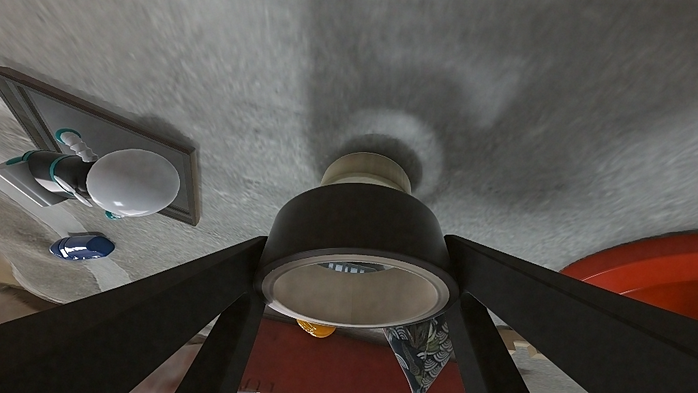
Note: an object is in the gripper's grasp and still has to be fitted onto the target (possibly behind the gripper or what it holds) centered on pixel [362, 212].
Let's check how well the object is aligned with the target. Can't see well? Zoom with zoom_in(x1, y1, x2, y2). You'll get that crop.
zoom_in(210, 123, 480, 393)
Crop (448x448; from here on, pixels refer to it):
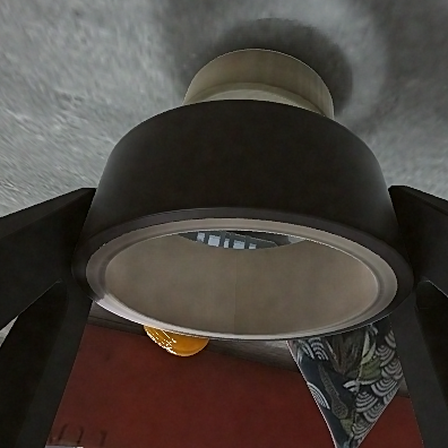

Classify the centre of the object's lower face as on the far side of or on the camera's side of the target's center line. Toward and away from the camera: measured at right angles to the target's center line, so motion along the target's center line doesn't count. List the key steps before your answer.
Leading end at [241, 198], target at [252, 149]
Gap along the axis ≈ 10.8 mm
Pushed straight on, it lands at [248, 154]
Its miss has a component of 6.1 px away from the camera
Scale that way ≈ 3.34 px/mm
Offset = 6.1 / 3.34 = 1.8 mm
Answer: far side

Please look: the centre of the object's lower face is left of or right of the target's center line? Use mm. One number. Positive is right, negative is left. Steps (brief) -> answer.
Leading end at [241, 198], target at [252, 149]
Gap along the axis ≈ 10.8 mm
Pushed straight on, it lands at [248, 154]
Its miss has a component of 3.2 px left
Scale that way ≈ 4.98 px/mm
Offset = 3.2 / 4.98 = 0.6 mm
Answer: -0.6

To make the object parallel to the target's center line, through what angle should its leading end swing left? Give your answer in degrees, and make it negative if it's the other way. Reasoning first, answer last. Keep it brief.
Leading end at [241, 198]
10 mm back along its center line: [240, 251]
If it were straight, that would be at [233, 249]
The difference has a component of 6.5 px right
At about 6.18 px/mm, that's 6.5 / 6.18 = 1.1 mm
Its tail end leans asin(1.1 / 10) = 6° that way, so its leading end points left
Answer: -6

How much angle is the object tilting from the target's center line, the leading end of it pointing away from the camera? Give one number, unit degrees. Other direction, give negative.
-1

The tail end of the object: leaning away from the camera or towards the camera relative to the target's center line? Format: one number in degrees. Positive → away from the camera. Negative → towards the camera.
1
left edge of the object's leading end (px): [107, 188]
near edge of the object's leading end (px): [256, 97]
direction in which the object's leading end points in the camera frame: [0.05, -0.71, 0.71]
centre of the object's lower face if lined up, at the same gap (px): [246, 193]
